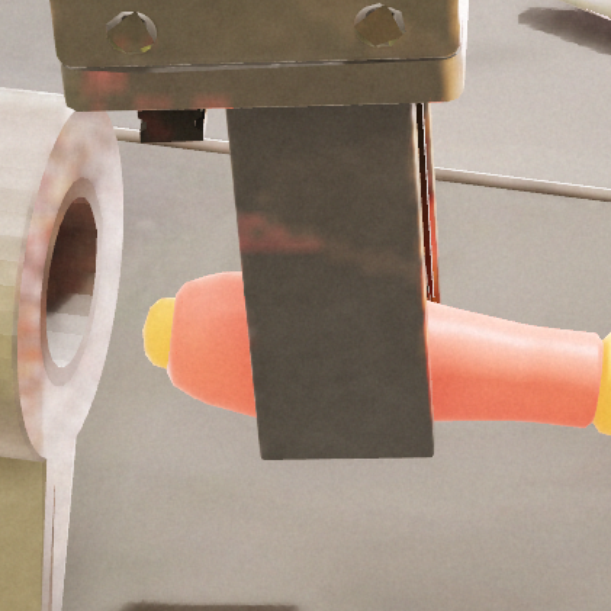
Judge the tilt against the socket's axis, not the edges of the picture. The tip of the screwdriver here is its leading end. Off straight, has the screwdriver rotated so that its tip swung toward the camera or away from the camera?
Toward the camera
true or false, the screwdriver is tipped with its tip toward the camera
true
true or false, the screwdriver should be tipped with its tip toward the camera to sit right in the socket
false
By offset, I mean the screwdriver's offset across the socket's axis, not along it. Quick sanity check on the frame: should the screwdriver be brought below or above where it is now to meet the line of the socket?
Above
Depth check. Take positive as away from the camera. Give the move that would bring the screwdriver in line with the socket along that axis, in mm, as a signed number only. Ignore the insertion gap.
+2.9
